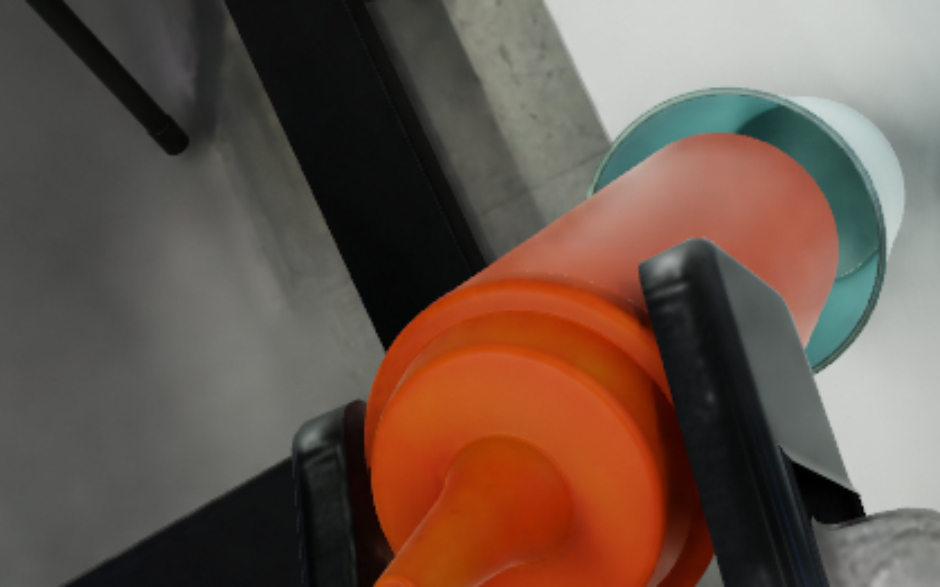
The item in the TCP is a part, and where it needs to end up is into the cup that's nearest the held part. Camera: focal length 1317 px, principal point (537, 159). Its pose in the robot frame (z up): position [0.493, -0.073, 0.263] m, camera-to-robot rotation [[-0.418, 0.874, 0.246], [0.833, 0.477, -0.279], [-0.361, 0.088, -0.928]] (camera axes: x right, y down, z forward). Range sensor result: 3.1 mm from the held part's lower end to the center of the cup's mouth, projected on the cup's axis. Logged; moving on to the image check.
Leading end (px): (723, 243)
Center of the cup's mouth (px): (727, 242)
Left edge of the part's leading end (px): (614, 237)
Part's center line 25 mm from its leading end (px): (685, 288)
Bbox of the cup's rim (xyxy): [588, 95, 878, 388]
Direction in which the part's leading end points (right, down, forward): [0.33, -0.18, 0.93]
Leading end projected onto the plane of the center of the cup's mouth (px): (728, 240)
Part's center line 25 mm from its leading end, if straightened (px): (680, 271)
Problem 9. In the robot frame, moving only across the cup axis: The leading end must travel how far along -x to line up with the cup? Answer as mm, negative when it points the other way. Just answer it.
-0.4
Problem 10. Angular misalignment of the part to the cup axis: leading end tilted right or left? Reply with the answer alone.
Left
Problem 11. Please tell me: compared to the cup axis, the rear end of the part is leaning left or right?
Right
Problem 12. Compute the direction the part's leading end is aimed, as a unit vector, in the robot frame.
[-0.07, -0.07, -1.00]
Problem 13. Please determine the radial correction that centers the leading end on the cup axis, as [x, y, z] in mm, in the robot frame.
[0.4, 0.0, 0.0]
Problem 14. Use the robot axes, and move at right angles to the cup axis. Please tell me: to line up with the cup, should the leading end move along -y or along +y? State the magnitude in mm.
0.0 mm
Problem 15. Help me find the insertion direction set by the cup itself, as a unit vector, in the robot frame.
[0.00, 0.00, -1.00]
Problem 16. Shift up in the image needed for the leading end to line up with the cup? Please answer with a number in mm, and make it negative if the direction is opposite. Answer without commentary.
-0.3
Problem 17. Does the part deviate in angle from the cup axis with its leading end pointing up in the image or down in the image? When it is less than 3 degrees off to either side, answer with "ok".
Up
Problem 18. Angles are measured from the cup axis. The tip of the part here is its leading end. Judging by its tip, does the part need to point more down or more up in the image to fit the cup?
down
